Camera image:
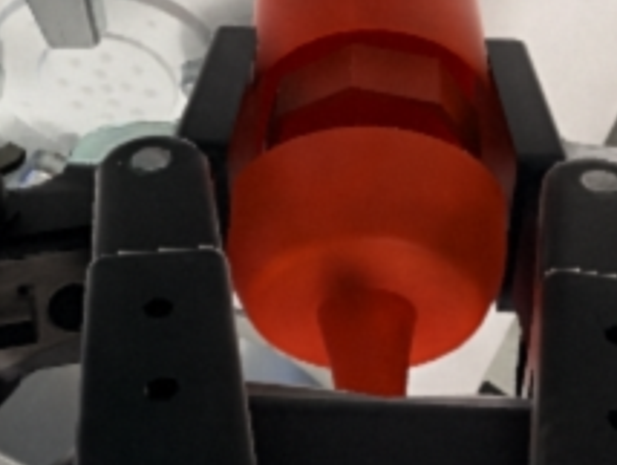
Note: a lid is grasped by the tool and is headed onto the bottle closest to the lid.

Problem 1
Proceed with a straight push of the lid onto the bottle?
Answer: Yes. It's lined up and straight, so slide it straight on.

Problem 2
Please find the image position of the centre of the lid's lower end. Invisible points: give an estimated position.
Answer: (364, 222)

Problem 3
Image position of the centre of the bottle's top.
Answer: (368, 164)

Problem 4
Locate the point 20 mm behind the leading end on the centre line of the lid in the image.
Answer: (363, 368)

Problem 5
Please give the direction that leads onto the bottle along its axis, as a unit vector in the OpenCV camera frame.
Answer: [0.06, -0.69, 0.72]

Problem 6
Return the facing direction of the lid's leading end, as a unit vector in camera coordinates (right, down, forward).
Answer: [0.04, -0.68, 0.74]

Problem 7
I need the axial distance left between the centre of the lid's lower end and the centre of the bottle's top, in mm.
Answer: 10.6 mm

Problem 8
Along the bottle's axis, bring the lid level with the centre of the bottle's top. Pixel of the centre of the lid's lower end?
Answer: (367, 156)
